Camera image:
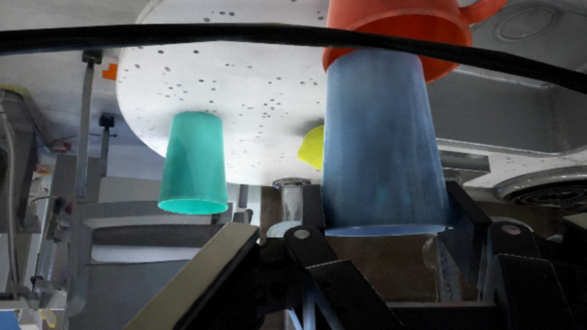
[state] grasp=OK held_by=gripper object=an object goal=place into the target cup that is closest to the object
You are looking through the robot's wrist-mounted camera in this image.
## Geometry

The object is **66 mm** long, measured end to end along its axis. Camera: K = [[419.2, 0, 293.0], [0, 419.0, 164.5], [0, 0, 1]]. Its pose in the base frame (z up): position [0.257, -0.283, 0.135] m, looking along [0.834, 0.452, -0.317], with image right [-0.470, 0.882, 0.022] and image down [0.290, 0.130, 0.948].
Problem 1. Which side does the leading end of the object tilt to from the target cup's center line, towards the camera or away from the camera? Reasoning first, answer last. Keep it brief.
If it were straight, the object would be seen about 59° from end-on
It's seen about 65° from end-on
Its tail end leans 65 - 59 = 6° away from the camera, so its leading end points towards the camera
Final answer: towards

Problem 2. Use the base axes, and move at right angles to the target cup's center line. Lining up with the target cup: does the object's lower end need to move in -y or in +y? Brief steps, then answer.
Move right ≈ 9.0 mm, along [-0.68, 0.74, 0.00]
Move away from the camera ≈ -0.2 mm, along [0.74, 0.68, 0.00]
y: 9.0 × 0.74 + -0.2 × 0.68 = 6.5 mm
Final answer: +y

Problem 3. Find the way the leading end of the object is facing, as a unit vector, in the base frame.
[-0.08, -0.04, -1.00]

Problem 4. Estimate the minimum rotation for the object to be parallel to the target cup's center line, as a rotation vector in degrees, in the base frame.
[2, -5, 0]
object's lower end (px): (373, 68)
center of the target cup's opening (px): (394, 58)
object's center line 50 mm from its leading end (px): (381, 189)
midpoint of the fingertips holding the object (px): (377, 198)
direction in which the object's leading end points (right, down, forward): [-0.02, -0.97, 0.23]
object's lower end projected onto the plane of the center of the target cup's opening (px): (372, 62)
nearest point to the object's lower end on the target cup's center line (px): (395, 65)
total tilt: 5 degrees
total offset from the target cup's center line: 9.0 mm
